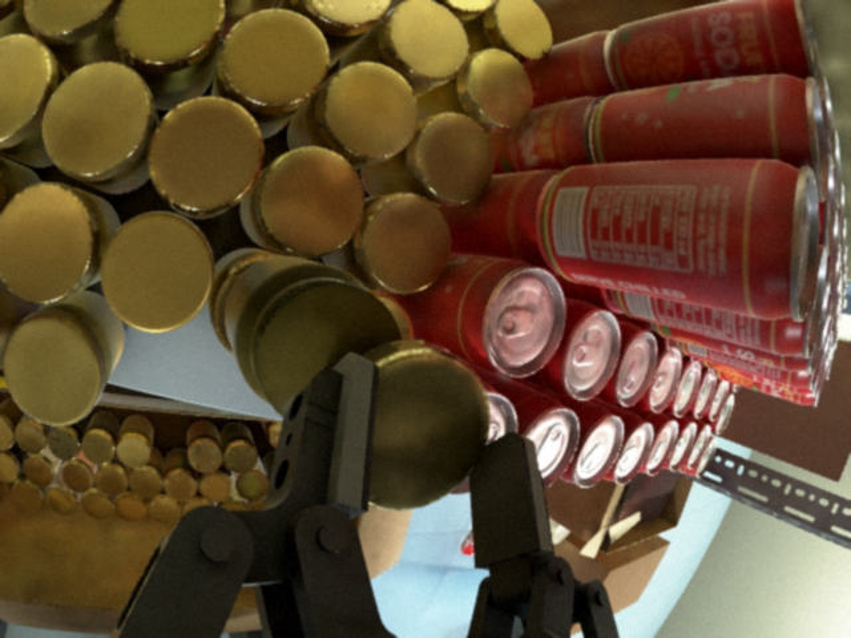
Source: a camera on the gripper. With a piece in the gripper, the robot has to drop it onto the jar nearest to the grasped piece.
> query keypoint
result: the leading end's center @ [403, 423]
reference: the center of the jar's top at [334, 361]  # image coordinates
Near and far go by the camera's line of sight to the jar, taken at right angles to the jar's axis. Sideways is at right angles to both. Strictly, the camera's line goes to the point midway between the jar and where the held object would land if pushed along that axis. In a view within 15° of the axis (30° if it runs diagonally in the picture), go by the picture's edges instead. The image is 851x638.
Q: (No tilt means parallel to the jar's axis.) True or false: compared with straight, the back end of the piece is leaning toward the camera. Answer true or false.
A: true
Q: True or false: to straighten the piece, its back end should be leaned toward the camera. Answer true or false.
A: false
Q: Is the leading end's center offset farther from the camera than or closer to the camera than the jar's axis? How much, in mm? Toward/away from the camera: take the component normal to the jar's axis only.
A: Farther, 27 mm
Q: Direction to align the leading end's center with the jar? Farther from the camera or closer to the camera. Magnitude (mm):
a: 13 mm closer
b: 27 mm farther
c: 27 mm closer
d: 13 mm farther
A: c
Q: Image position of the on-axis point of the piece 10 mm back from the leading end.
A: [417, 436]
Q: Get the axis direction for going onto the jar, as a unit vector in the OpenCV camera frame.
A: [-0.51, -0.19, 0.84]
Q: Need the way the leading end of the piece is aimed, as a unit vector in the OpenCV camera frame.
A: [-0.43, -0.13, 0.89]
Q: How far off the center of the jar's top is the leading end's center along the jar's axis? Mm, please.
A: 7 mm
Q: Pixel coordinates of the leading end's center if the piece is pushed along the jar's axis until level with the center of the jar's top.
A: [392, 414]
